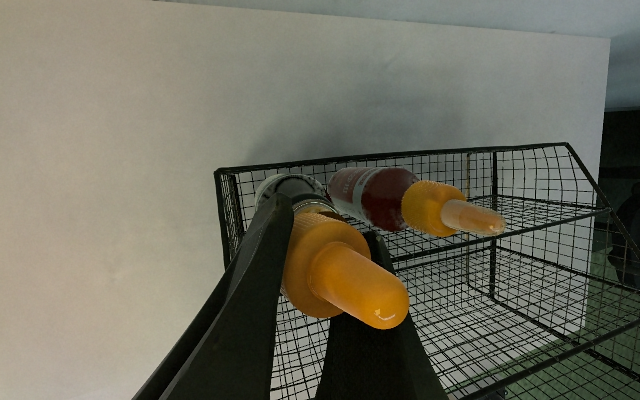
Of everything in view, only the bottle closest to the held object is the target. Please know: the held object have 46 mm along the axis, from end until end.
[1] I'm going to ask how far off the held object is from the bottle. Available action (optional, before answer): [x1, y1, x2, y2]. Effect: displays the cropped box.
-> [210, 170, 440, 400]
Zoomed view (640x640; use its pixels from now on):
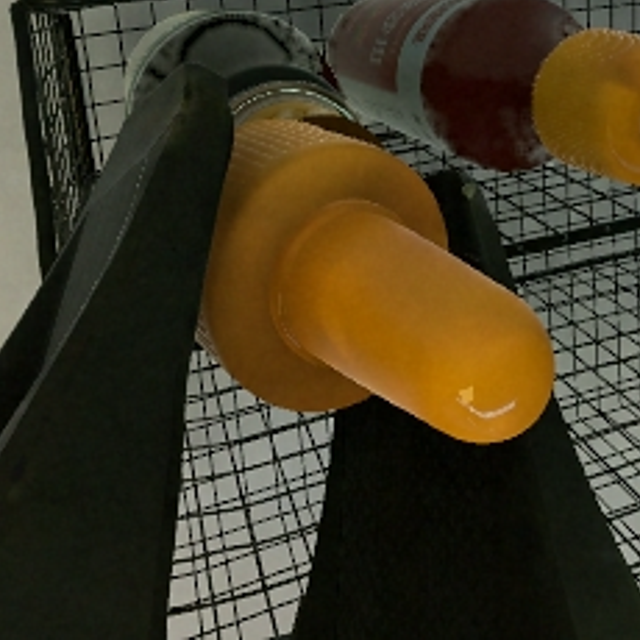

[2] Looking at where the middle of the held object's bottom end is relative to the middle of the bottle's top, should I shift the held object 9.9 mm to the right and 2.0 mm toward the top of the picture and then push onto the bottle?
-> Not yet. Swing the held object's tail end 9 degrees to the left and 4 degrees toward the bottom of the picture, pivoting on its leading end. Then make that move, and guide it straight on.

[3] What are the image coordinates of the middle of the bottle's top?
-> (319, 195)

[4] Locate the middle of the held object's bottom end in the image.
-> (271, 236)

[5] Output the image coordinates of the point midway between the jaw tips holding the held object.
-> (307, 149)

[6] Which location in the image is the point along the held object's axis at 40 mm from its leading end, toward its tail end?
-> (462, 367)

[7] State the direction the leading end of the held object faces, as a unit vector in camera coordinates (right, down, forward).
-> [-0.43, -0.04, 0.90]

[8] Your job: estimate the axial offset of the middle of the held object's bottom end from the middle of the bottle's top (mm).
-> 9.5 mm

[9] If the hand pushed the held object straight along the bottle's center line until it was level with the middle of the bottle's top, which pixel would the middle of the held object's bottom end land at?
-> (256, 214)
